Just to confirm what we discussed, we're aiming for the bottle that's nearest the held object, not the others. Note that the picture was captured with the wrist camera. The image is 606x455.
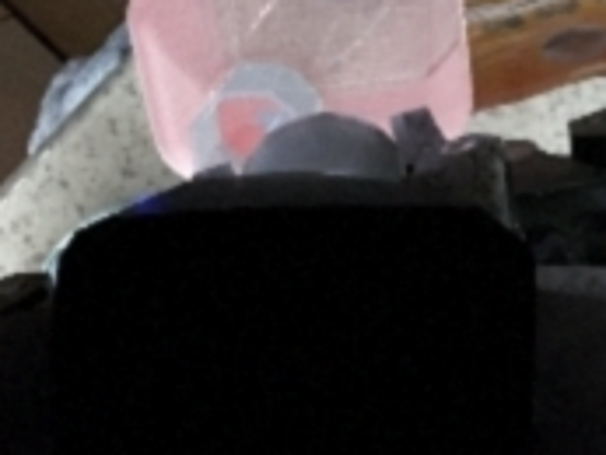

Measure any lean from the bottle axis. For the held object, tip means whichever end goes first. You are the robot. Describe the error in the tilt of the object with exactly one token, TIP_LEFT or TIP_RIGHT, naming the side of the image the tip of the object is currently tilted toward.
TIP_LEFT

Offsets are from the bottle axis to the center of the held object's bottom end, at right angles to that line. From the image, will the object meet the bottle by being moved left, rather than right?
Yes

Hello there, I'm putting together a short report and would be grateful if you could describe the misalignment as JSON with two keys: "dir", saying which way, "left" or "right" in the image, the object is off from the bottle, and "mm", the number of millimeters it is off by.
{"dir": "right", "mm": 17}
